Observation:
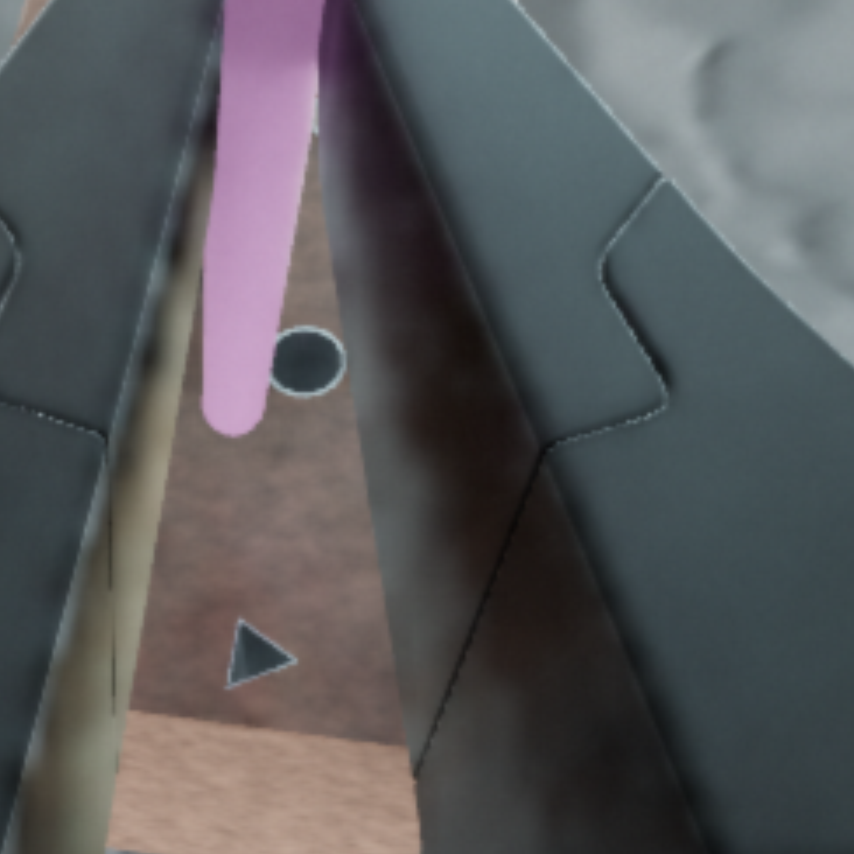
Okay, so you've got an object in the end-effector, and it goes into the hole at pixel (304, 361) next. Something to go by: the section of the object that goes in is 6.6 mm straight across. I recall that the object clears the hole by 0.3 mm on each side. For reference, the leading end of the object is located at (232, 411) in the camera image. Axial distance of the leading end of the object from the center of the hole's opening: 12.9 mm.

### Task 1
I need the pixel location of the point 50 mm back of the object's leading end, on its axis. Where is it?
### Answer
(267, 33)
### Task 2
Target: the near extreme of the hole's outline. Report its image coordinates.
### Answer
(307, 393)
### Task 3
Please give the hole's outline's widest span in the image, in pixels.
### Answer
74 px
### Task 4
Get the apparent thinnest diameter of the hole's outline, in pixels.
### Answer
62 px
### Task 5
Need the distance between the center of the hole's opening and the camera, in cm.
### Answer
17.7 cm
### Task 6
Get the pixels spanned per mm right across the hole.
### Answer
10.3
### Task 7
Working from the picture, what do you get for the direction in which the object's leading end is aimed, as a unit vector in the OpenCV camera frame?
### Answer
[-0.06, 0.49, 0.87]
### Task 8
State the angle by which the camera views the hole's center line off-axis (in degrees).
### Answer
32.3°
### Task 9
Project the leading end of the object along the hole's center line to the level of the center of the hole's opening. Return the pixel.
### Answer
(240, 482)
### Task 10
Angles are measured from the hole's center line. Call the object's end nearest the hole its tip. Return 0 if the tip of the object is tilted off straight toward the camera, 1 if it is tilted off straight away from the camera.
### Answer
1
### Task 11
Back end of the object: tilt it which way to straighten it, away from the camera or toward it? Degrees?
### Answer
Away from the camera, 2.4°
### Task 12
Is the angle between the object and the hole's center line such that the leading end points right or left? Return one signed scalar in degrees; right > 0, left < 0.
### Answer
-5.7
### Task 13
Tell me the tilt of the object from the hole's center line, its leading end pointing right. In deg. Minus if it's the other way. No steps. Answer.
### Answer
-5.7
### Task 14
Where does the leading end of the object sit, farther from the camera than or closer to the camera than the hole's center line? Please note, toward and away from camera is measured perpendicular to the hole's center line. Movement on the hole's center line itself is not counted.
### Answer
Closer
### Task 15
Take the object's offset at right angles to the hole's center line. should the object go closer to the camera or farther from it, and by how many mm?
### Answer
farther from the camera, 13 mm
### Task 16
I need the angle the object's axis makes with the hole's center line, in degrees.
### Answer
6.2°
